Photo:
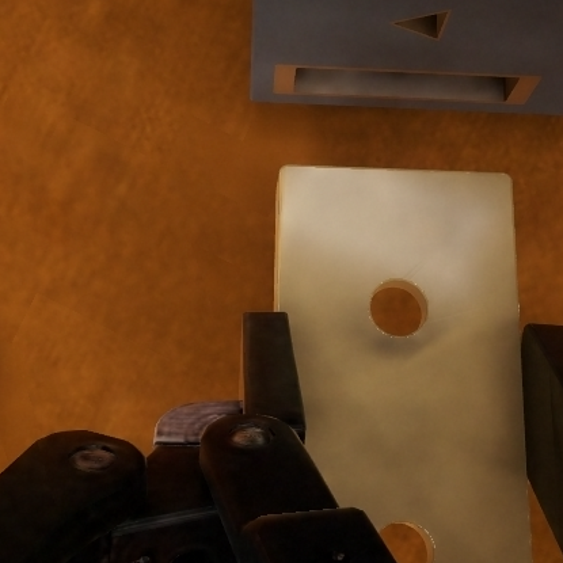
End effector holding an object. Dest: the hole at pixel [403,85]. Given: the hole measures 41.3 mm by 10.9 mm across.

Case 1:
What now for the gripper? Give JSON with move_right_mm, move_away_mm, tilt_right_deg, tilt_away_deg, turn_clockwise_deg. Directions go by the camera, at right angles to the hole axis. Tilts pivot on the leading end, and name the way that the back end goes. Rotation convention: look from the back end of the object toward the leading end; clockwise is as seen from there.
{"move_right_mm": 2.1, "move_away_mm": 9.0, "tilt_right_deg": -1, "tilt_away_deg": 1, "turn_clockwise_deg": -1}
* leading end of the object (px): [391, 177]
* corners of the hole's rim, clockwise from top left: [295, 67], [520, 77], [505, 101], [292, 92]
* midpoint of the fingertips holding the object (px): [394, 374]
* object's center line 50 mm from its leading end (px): [396, 470]
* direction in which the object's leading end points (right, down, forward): [0.02, -0.95, 0.30]
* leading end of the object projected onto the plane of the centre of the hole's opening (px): [392, 64]
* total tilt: 1°
